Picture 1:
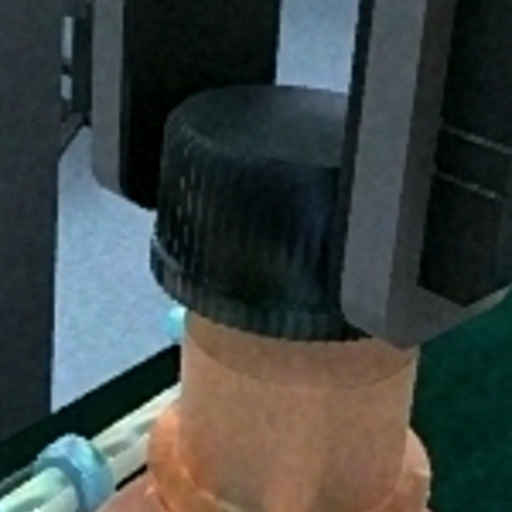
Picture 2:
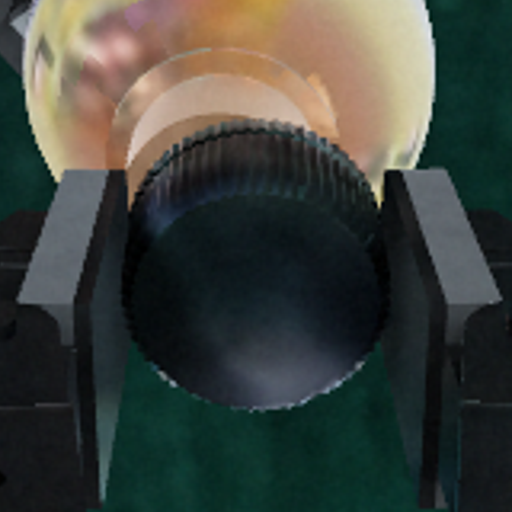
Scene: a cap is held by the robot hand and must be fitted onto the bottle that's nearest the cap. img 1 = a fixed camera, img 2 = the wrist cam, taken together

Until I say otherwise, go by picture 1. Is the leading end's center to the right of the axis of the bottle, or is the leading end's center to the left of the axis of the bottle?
Left
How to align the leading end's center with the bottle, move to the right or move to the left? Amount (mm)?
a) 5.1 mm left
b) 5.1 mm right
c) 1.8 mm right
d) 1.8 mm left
c
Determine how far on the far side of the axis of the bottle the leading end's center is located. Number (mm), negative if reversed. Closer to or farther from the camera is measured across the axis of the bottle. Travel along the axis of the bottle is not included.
3.8
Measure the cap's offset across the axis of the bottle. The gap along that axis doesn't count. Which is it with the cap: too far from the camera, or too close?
Too far from the camera, 3.8 mm.
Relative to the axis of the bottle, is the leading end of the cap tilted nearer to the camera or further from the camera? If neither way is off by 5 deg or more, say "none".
none
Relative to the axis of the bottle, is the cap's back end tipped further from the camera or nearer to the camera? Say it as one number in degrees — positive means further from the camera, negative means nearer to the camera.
1.8
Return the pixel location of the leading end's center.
(289, 272)
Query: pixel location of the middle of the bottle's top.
(301, 321)
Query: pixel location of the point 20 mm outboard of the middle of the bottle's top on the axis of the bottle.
(319, 141)
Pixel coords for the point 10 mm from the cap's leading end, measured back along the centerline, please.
(300, 184)
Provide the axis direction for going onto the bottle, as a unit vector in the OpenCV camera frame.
[-0.08, 0.96, 0.28]
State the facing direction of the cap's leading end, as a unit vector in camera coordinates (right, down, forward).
[-0.10, 0.96, 0.25]
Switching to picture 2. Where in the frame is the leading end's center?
(254, 235)
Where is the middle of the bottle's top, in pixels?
(222, 210)
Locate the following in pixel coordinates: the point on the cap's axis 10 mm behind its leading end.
(255, 275)
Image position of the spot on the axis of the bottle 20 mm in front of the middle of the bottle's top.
(219, 283)
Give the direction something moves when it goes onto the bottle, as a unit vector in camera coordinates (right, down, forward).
[-0.03, -0.18, 0.98]
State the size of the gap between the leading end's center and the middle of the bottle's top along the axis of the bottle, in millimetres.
3.6 mm
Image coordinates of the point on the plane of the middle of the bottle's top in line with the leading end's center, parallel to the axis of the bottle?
(254, 223)
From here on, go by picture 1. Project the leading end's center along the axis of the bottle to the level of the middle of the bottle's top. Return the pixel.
(286, 301)
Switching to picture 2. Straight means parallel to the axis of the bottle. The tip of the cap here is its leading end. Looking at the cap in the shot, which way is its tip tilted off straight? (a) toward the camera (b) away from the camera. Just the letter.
a
